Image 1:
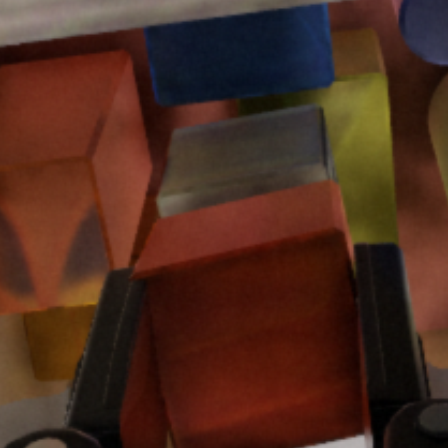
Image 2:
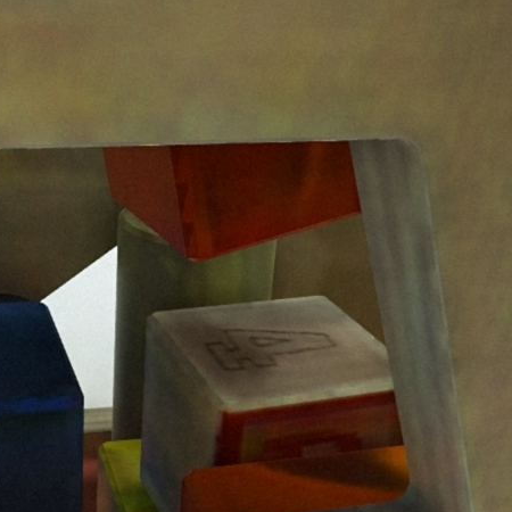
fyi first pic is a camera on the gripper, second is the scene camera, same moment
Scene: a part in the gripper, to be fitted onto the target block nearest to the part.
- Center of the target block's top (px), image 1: (250, 227)
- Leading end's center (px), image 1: (265, 286)
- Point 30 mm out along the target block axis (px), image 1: (244, 321)
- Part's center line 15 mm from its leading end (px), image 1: (262, 319)
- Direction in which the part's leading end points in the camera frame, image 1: [0.03, -0.20, 0.98]
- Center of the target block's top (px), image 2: (242, 347)
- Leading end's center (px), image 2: (250, 200)
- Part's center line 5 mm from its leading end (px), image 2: (246, 163)
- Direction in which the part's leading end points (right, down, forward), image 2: [0.14, 0.88, 0.45]
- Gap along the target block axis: 19.7 mm
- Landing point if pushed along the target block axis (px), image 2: (238, 338)
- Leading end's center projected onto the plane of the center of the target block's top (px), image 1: (267, 227)
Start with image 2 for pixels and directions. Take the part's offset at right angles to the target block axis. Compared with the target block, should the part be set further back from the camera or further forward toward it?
Further forward
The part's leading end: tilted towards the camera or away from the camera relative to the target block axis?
Away
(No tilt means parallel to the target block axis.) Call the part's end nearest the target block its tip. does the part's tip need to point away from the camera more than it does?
no
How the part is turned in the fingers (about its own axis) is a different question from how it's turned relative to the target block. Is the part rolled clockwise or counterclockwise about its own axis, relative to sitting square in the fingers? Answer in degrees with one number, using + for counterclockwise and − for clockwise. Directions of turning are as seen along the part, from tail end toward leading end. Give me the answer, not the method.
9
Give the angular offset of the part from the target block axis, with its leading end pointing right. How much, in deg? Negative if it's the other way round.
11
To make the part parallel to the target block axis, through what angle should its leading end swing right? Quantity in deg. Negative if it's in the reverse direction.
-11
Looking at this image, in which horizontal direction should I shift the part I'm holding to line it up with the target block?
To the right.
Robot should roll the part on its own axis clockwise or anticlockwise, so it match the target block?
clockwise
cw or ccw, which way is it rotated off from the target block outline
ccw
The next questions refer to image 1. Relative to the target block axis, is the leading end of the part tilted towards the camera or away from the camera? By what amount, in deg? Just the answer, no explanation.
12 degrees away
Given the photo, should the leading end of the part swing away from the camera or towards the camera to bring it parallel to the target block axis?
Towards
